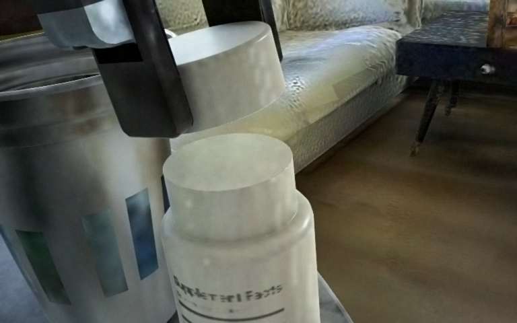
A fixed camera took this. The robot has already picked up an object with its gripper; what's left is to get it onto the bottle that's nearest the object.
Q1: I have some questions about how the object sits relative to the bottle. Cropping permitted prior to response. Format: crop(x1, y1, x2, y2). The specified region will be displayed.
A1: crop(120, 0, 410, 290)
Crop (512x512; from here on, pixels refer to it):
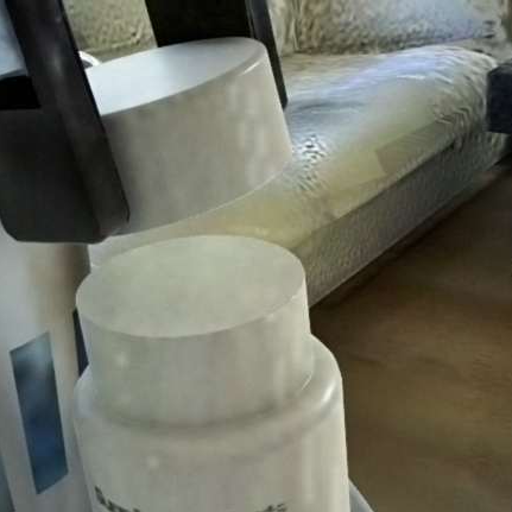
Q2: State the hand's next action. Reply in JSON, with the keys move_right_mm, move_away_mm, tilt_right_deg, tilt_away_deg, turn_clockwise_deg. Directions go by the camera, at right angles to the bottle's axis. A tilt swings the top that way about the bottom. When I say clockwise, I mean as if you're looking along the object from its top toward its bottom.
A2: {"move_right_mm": 2.5, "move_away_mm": -0.8, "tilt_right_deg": 9, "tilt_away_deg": -2, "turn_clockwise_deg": 0}
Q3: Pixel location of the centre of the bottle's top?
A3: x=189, y=280
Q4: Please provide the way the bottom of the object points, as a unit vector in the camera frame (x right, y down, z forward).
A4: [0.25, 0.88, 0.41]
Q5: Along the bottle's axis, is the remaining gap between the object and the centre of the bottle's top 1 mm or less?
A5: no
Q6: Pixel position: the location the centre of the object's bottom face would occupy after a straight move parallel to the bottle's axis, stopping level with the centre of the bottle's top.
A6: x=175, y=280
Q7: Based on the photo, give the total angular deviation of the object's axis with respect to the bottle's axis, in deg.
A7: 9°
